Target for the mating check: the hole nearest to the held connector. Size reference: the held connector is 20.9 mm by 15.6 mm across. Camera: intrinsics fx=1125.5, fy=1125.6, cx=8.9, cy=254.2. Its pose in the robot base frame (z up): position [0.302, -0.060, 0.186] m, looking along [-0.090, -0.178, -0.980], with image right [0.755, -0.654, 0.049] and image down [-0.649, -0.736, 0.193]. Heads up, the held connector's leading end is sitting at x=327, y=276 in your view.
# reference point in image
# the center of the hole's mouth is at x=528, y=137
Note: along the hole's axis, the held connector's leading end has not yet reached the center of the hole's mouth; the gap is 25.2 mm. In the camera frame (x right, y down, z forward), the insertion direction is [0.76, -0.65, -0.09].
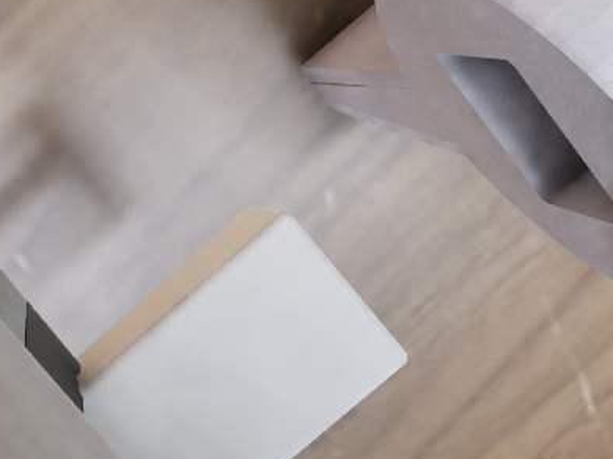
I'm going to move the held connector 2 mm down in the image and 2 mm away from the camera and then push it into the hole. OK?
No. That move goes the wrong way. Tilt the held connector's tail end 4° away from the camera, pivoting on its leading end. Twist it 7° clockwise, as seen from its tail end. Shift the held connector 2 mm down in the image and 2 mm toward the camera. Then slide it straight in.

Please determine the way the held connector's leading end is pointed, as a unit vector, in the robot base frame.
[1.00, 0.00, -0.07]

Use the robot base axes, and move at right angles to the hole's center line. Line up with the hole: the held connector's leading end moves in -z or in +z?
+z

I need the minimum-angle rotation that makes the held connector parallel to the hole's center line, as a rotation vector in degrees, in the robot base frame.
[0, -4, 0]

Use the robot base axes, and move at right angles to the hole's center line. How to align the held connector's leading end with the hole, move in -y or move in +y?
-y
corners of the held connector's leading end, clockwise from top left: x=248, y=202, x=287, y=208, x=415, y=359, x=361, y=335
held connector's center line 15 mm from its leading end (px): x=224, y=365
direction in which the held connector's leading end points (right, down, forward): [0.75, -0.66, -0.02]
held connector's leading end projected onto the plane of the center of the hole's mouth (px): x=508, y=126
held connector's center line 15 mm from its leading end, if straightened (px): x=222, y=363
